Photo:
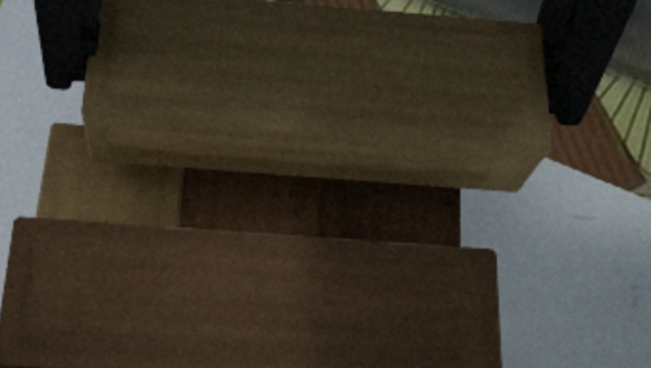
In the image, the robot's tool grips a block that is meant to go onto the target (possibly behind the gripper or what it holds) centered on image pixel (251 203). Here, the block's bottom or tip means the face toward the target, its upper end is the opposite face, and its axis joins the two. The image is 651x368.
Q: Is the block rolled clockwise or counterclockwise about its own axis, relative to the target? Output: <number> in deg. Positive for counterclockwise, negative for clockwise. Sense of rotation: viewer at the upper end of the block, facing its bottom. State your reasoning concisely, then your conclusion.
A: Across its bottom, its midline runs from (96, 100) to (514, 133)
Matched to the target, that would run from (97, 98) to (515, 135)
So it's rolled about 1° counterclockwise
=> 1
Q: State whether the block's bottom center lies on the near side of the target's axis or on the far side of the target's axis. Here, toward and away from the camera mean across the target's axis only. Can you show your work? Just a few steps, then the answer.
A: Bottom at (307, 117), target at (251, 203)
Gap along the axis ≈ 2.7 mm
Pushed straight on, it lands at (305, 126)
Its miss has a component of 85.4 px to the far side
Scale that way ≈ 5.55 px/mm
Offset = 85.4 / 5.55 = 15.4 mm
=> Far side
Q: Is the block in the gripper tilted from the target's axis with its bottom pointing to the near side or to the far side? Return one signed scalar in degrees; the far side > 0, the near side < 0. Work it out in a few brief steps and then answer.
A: If it were straight, the block would be seen about 34° from end-on
It's seen about 35° from end-on
Its upper end leans 35 - 34 = 1° to the far side, so its bottom points to the near side
=> -1
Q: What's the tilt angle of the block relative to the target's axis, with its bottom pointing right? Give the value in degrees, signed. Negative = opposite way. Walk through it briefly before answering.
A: Bottom at (307, 117)
10 mm back along its center line: (317, 78)
If it were straight, that would be at (316, 78)
The difference has a component of 0.8 px right
At about 6.81 px/mm, that's 0.8 / 6.81 = 0.1 mm
Its upper end leans asin(0.1 / 10) = 1° that way, so its bottom points left
=> -1
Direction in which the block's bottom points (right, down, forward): [-0.06, 0.32, 0.95]
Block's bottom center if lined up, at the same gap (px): (252, 195)
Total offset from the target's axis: 16.6 mm
